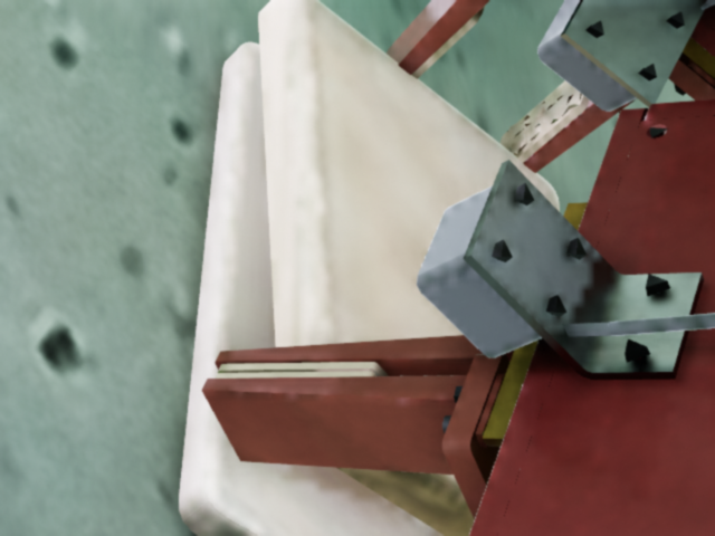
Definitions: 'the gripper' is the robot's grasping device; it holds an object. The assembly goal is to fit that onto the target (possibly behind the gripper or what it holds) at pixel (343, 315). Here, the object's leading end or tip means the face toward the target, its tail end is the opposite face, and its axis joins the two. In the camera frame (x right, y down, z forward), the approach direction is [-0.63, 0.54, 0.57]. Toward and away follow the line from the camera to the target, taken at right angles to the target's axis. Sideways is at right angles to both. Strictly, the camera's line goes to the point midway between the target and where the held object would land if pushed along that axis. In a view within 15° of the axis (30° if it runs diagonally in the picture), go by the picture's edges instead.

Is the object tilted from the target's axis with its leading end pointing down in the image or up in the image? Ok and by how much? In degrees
up, 1 deg
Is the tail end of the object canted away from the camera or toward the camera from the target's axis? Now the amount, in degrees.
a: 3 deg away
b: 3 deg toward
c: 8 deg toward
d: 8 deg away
c
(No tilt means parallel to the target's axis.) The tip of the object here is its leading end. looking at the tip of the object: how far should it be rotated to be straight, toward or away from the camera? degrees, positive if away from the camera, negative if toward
-8°
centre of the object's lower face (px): (396, 290)
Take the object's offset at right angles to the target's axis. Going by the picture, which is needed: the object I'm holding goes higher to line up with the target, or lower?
higher
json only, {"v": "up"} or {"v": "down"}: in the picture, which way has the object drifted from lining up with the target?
{"v": "down"}
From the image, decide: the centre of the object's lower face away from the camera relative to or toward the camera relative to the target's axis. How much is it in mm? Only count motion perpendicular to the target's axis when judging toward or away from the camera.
away, 1.9 mm
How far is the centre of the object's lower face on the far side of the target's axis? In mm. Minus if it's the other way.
+1.9
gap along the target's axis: 16.1 mm
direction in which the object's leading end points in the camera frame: [-0.57, 0.47, 0.68]
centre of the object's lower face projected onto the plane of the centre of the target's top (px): (356, 323)
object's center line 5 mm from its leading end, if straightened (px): (409, 279)
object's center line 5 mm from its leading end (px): (408, 280)
